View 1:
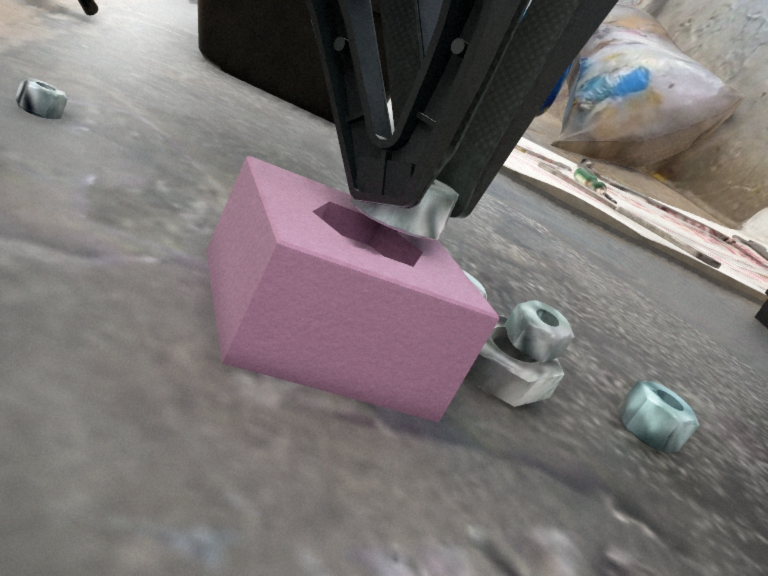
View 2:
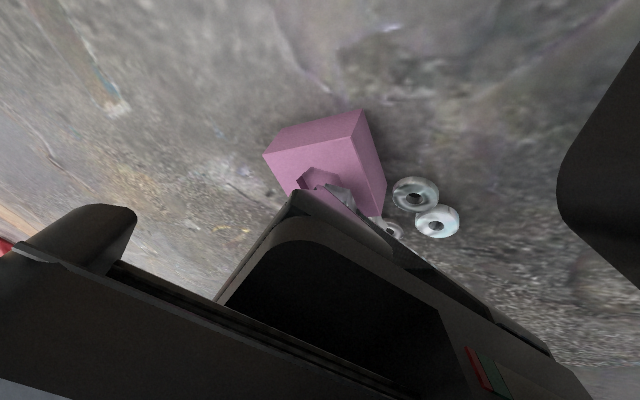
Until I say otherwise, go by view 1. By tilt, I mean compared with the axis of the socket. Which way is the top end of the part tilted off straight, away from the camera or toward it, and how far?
Away from the camera, 3 degrees
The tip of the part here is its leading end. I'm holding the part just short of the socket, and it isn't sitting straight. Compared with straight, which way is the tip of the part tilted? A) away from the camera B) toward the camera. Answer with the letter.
B
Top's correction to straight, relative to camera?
3° toward the camera.
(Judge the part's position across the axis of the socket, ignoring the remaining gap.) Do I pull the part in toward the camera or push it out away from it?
Pull it in toward the camera, 7 mm.
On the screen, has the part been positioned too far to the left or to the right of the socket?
It has been positioned too far to the right.
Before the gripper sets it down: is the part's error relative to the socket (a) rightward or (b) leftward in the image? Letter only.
a
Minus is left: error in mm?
4 mm
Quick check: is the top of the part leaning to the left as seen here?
Yes.
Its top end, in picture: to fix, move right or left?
right
